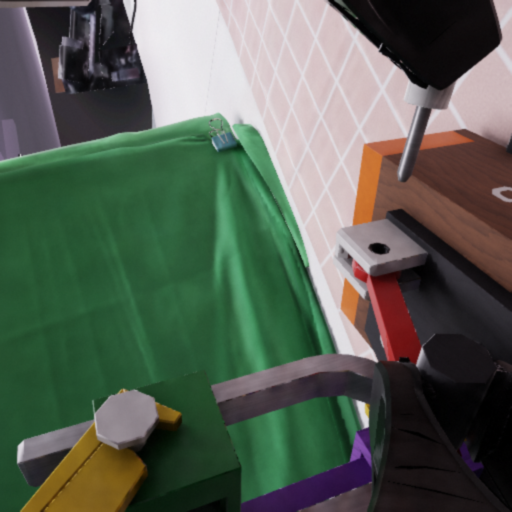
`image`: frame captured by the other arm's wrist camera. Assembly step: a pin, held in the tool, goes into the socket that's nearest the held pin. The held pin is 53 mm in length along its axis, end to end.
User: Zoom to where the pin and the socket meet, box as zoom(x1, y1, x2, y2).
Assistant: zoom(280, 70, 480, 270)
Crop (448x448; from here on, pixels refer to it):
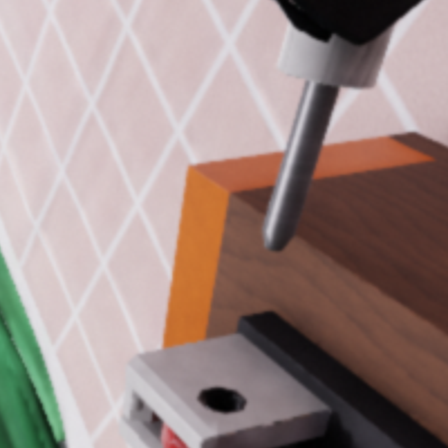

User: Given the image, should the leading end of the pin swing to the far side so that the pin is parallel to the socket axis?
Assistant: Yes

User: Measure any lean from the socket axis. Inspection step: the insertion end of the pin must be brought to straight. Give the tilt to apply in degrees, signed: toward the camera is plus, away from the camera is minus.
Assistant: -9.5°

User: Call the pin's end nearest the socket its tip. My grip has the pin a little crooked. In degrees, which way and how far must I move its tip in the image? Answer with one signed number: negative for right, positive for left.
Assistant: -5.1°

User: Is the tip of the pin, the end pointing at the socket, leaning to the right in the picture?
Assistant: No
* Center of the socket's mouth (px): (222, 400)
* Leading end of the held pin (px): (273, 249)
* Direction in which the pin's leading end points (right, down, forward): [-0.14, 0.88, 0.46]
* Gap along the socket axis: 29.2 mm
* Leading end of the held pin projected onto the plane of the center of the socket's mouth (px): (241, 403)
